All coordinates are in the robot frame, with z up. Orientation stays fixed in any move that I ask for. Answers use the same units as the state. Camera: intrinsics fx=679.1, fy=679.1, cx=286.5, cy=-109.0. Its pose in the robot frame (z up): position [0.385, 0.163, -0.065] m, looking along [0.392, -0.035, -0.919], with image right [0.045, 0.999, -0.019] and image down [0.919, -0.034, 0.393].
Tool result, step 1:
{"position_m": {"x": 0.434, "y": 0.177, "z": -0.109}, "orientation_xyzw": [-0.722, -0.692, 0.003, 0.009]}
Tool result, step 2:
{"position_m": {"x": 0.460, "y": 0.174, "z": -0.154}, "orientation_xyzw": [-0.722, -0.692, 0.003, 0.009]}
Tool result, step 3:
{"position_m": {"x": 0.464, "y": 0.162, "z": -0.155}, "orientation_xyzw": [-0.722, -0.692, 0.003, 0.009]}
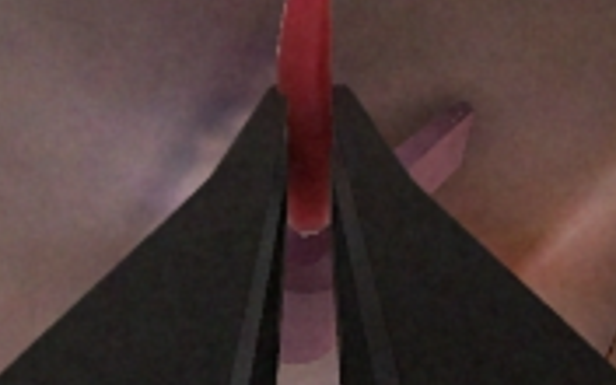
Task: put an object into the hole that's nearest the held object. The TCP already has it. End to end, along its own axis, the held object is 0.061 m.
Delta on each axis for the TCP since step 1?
{"x": 0.030, "y": -0.015, "z": -0.046}
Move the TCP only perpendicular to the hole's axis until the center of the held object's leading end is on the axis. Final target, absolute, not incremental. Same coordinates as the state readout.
{"x": 0.464, "y": 0.162, "z": -0.160}
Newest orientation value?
[-0.722, -0.692, 0.003, 0.009]
